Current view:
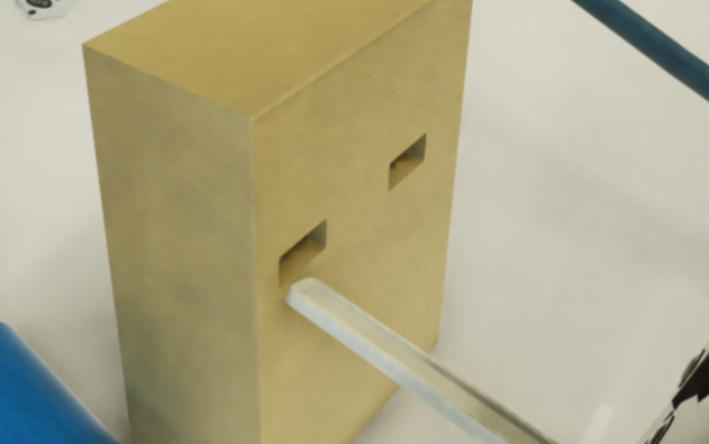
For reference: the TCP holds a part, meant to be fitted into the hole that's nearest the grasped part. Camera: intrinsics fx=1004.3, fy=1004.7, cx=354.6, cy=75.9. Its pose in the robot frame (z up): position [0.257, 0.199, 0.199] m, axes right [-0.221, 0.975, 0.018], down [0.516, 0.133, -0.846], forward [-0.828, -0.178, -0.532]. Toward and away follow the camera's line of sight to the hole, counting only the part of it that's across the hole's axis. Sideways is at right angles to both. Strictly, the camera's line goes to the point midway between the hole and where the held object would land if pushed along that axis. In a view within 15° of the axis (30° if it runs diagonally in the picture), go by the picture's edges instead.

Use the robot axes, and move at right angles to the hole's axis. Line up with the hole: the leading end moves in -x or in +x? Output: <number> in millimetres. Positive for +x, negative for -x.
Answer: -4.1
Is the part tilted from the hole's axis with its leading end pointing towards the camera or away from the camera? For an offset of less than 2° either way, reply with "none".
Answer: towards
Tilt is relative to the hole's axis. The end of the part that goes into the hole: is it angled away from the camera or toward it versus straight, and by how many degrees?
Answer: Toward the camera, 8°
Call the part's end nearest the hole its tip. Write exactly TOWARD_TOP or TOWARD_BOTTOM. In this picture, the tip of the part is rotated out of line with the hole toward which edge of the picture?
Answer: TOWARD_TOP
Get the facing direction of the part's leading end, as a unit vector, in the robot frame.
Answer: [-0.37, -0.91, 0.19]
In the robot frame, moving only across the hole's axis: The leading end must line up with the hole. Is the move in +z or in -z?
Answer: +z
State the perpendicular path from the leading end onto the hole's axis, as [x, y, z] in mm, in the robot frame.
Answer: [-4.1, 1.7, 4.0]
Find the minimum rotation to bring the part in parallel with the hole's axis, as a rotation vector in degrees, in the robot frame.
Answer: [10, -4, 0]
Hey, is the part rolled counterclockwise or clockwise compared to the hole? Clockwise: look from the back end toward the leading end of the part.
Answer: clockwise
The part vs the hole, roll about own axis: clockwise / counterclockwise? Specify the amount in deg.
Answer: 25° clockwise
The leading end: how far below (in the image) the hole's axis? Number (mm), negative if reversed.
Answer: 6.0
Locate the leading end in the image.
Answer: (297, 287)
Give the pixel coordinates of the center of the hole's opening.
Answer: (303, 252)
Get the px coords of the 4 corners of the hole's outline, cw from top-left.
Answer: (278, 258), (326, 217), (326, 247), (278, 289)
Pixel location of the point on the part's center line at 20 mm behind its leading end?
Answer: (386, 350)
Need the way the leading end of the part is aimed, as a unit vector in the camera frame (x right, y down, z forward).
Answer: [-0.80, -0.47, 0.37]
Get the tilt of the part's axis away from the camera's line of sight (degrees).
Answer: 72
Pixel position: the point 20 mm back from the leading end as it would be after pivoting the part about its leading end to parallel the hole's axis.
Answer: (389, 336)
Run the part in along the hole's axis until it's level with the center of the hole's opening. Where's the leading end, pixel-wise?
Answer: (288, 282)
